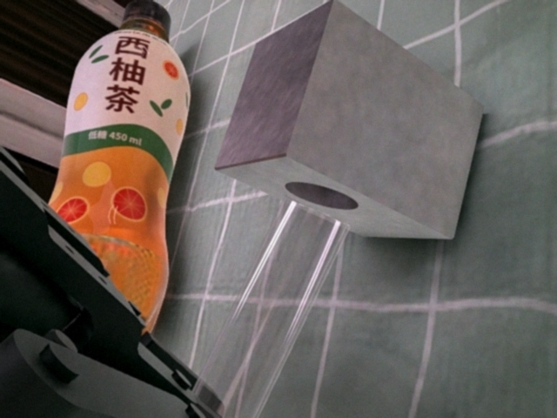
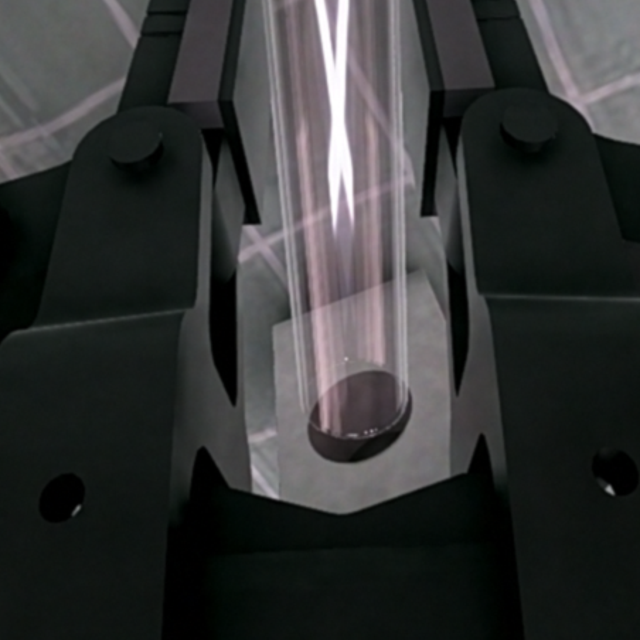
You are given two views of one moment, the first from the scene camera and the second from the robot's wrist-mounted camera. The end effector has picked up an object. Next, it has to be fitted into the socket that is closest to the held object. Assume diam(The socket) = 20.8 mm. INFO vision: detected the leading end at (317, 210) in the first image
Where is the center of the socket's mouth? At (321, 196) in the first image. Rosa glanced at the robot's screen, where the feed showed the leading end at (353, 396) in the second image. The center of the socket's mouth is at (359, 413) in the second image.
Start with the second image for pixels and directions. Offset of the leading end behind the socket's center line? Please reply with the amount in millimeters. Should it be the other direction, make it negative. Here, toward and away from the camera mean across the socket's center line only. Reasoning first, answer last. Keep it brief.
The second image: leading end at (353, 396), socket at (359, 413)
The first image: leading end at (317, 210), socket at (321, 196)
Let g be the gap along the axis, d the offset away from the second image's camera, and s the offset to the right in the second image
s ≈ 0.4 mm
In the second image it looks 3.0 mm out along the axis: 0.71 g + 0.7 d = 3.0
In the first image it looks 0.1 mm across the axis (right is positive): 0.92 d - 0.39 s = 0.1
Solving: g = 4.0 mm, d = 0.3 mm
So: +0.3
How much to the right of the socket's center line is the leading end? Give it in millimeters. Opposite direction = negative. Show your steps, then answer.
Leading end at (353, 396), socket at (359, 413)
Gap along the axis ≈ 3.9 mm
Pushed straight in, it lands at (360, 411)
Its miss has a component of 2.3 px to the right
Scale that way ≈ 5.39 px/mm
Offset = 2.3 / 5.39 = 0.4 mm
So: +0.4
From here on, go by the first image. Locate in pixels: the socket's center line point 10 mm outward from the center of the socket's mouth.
(311, 230)
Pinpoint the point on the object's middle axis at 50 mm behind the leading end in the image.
(240, 371)
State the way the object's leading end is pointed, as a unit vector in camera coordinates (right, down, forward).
[0.43, -0.90, -0.05]
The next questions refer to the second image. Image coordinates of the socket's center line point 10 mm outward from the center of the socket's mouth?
(341, 375)
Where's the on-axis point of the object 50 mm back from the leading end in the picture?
(339, 151)
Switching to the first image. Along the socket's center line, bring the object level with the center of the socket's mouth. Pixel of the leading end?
(321, 196)
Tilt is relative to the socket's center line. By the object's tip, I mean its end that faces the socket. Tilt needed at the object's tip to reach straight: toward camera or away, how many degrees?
Away, 14°
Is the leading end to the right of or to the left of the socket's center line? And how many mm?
right, 0.1 mm
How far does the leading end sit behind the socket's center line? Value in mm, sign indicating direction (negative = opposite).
+0.5
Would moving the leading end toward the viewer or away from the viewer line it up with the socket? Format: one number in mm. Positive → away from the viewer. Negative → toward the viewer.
-0.5
